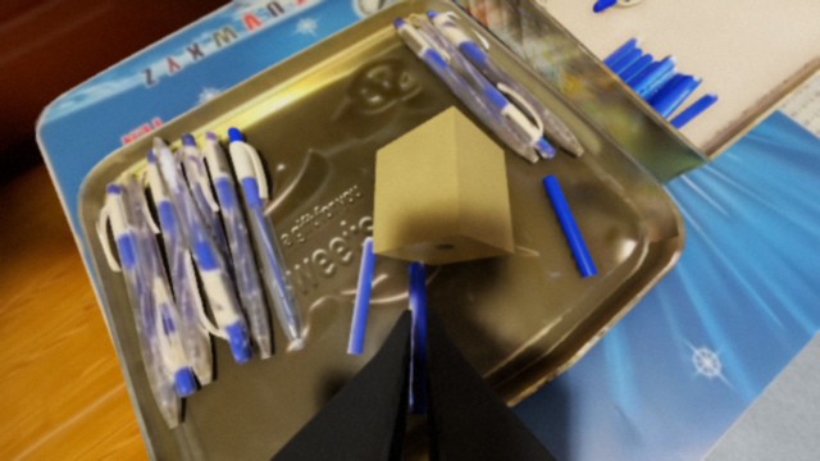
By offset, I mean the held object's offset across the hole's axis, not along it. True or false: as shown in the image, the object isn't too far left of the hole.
False
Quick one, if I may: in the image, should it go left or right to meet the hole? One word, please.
right
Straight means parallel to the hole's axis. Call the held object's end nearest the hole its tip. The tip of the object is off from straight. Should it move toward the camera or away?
away
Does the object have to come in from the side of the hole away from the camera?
Yes
